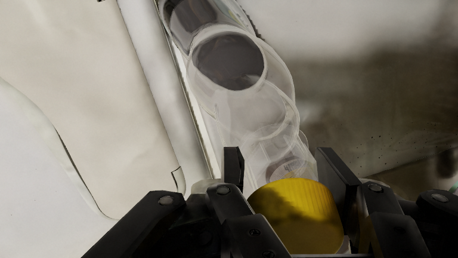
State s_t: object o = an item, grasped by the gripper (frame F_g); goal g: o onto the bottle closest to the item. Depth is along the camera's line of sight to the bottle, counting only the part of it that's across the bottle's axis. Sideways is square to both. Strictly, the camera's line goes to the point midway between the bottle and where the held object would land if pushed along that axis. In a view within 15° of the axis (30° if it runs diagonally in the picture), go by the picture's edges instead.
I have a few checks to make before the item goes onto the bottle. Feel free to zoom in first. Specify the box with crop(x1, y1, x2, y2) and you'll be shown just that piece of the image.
crop(190, 108, 340, 258)
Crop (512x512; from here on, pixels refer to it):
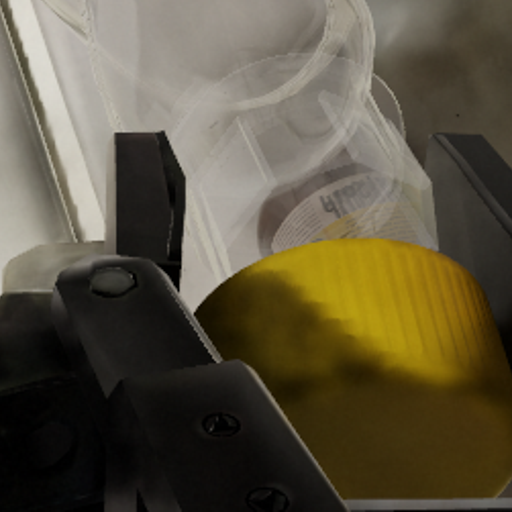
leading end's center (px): [335, 340]
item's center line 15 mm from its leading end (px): [359, 457]
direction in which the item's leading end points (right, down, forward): [-0.05, -0.64, 0.77]
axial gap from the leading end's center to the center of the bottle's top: 14.0 mm
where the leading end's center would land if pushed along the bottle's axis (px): [297, 259]

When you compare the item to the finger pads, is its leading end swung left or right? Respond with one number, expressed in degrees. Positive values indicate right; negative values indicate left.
-1

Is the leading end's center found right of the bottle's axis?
no

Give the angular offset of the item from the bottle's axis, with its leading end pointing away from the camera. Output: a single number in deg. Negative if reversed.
-3

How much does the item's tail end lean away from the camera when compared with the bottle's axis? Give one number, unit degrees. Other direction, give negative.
3
